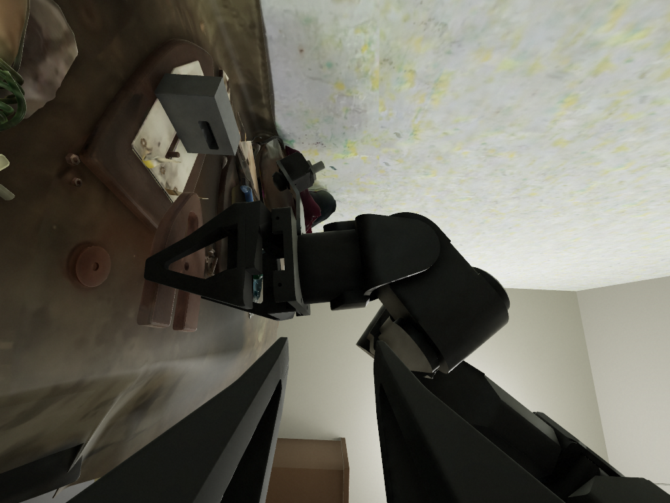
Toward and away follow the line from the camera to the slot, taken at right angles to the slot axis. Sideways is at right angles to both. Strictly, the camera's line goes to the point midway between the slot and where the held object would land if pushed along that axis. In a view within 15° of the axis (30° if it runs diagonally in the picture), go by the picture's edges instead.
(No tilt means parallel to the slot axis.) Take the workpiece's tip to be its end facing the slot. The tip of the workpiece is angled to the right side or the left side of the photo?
It is angled to the left side.
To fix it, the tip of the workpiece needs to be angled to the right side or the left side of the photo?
It needs to be angled to the right side.
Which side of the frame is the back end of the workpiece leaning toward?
Right
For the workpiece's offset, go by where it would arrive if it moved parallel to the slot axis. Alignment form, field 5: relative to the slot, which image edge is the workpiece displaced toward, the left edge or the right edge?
Right edge
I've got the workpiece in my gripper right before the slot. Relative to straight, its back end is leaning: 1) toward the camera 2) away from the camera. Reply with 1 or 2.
2
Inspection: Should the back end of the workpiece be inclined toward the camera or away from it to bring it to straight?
The back end should be inclined 6° toward the camera.
